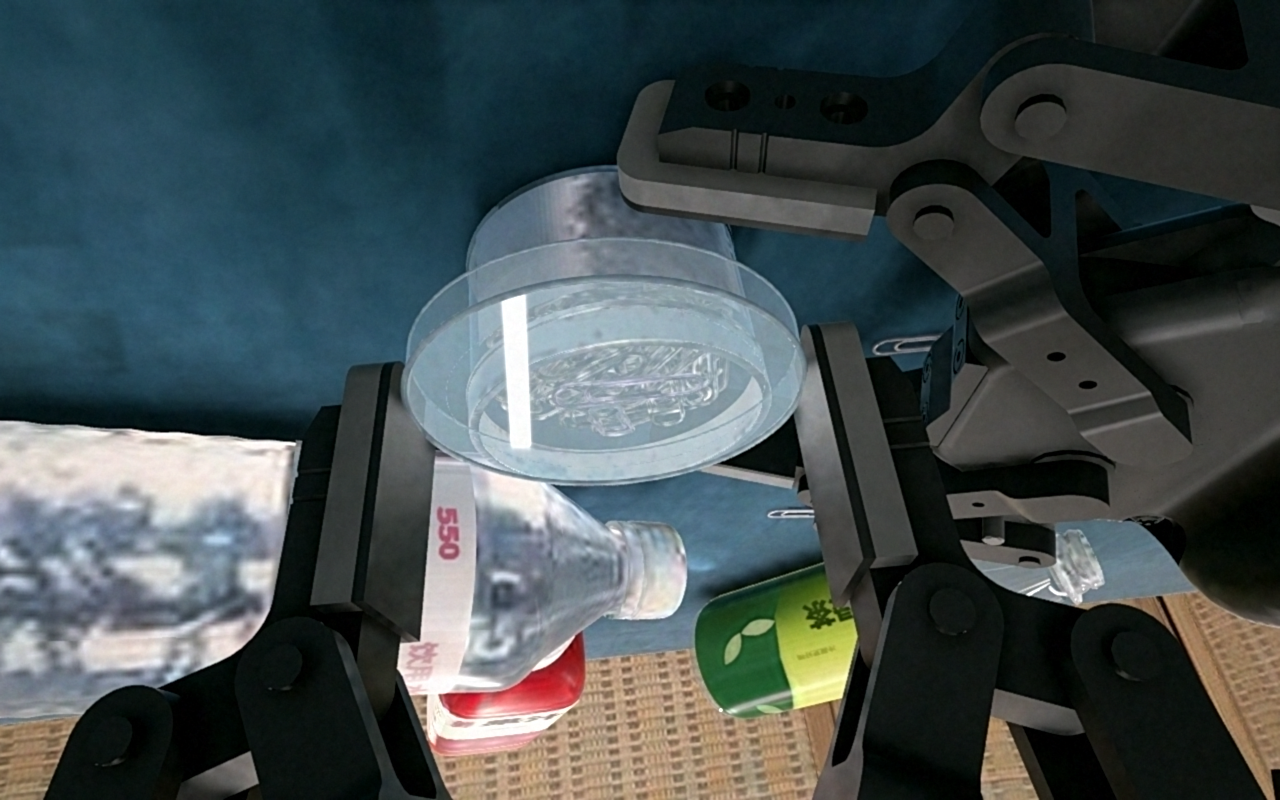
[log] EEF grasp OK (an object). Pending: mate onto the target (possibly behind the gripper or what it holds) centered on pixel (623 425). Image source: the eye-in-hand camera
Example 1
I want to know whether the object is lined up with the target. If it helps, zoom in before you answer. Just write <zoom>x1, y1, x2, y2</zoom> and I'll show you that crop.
<zoom>190, 0, 920, 730</zoom>
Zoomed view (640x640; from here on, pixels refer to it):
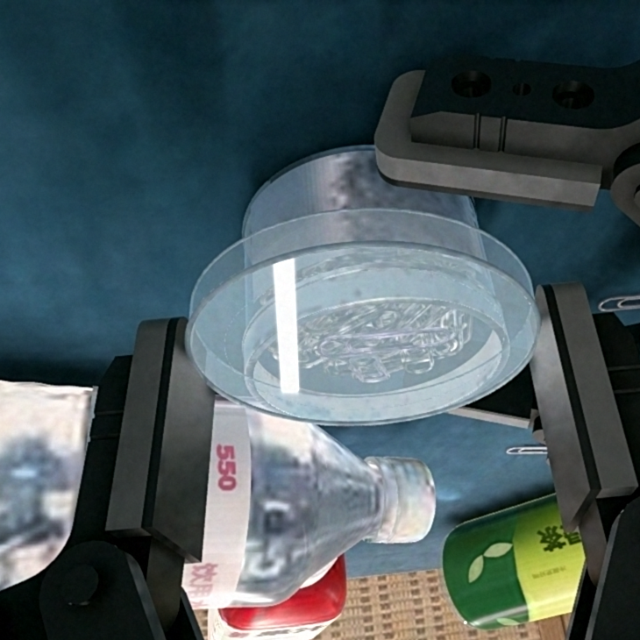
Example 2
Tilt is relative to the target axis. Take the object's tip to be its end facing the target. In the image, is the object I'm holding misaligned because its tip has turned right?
Yes
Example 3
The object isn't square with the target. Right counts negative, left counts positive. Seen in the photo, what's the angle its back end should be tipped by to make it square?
-3°
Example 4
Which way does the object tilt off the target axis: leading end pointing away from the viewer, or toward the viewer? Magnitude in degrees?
1° away
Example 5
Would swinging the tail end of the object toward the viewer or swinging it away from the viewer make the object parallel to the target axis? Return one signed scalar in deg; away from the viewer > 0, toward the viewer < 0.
1
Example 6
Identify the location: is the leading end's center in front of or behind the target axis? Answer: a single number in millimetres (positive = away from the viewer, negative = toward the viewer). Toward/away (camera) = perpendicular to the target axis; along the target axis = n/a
-24.7
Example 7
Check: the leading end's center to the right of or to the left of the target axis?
Left
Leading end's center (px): [364, 322]
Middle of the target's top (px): [379, 373]
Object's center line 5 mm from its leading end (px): [366, 346]
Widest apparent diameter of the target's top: 266 px
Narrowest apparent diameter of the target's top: 125 px
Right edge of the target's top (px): [510, 356]
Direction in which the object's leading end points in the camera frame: [-0.07, -0.87, 0.50]
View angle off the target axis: 63°
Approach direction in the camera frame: [-0.13, -0.86, 0.49]
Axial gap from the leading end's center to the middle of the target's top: 2.0 mm
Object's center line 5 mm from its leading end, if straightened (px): [367, 346]
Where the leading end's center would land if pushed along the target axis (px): [363, 313]
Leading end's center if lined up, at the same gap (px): [380, 381]
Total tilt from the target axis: 3°
